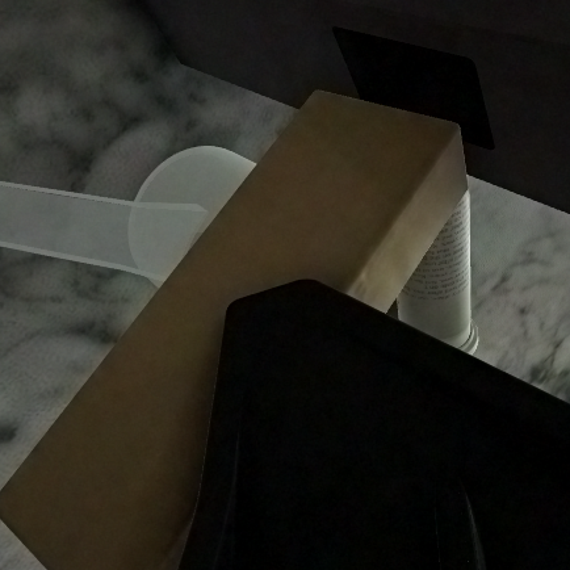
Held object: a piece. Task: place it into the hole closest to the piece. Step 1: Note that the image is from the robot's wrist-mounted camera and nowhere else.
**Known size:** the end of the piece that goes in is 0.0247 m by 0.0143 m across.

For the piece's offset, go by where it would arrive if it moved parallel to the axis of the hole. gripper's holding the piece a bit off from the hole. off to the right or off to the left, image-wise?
to the right

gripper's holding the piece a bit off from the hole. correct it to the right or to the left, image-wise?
to the left

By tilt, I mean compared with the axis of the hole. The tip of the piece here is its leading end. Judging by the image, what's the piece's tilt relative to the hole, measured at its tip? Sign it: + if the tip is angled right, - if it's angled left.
-7°

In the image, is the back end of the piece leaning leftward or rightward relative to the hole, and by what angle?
Rightward, 7°

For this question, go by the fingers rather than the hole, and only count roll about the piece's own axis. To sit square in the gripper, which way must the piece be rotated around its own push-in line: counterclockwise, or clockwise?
It must be rotated counterclockwise, by 9 degrees.

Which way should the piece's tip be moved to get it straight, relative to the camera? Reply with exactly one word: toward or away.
toward

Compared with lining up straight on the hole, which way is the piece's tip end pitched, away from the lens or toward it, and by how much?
Away from the lens, 7°

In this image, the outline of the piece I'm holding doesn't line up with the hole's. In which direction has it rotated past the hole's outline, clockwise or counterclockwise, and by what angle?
Clockwise, 6°.

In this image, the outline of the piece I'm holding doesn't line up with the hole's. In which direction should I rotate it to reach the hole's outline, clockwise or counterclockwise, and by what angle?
Counterclockwise, 6°.

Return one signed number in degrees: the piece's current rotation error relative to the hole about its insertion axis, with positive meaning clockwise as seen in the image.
6
